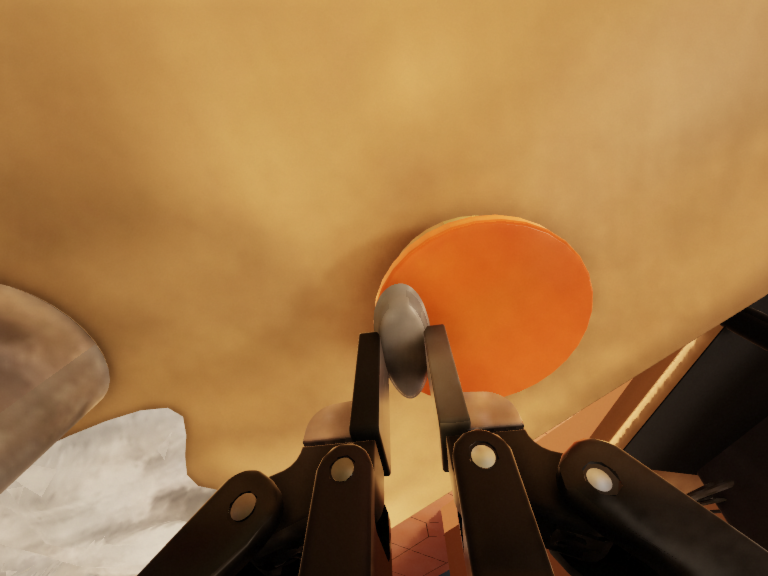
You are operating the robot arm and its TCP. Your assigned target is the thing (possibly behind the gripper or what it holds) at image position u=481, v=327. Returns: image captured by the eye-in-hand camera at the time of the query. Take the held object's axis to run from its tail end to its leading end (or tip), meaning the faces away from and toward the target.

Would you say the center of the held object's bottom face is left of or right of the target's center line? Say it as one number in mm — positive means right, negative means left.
-28

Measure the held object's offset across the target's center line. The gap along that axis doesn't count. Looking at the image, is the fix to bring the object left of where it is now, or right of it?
The fix is to bring it right.
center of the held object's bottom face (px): (405, 347)
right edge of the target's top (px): (595, 299)
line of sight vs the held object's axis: 39°
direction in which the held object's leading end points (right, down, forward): [0.01, -0.47, 0.88]
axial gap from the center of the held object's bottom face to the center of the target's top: 7 mm
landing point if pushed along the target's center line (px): (404, 335)
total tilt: 1°
